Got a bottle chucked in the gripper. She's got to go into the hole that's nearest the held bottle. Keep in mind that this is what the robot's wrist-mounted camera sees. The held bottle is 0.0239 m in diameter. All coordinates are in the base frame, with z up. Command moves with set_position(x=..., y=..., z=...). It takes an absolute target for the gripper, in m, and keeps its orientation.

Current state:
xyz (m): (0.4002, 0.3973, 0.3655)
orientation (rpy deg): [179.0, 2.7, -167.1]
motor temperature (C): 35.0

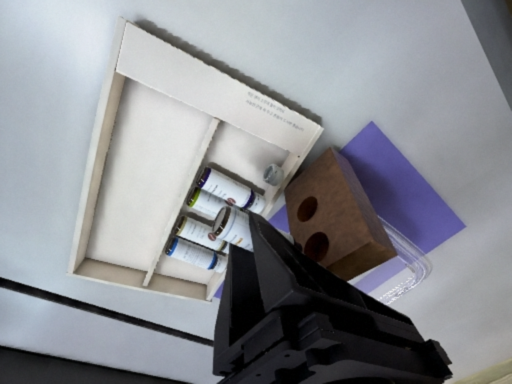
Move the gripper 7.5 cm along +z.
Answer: set_position(x=0.4002, y=0.3973, z=0.4405)
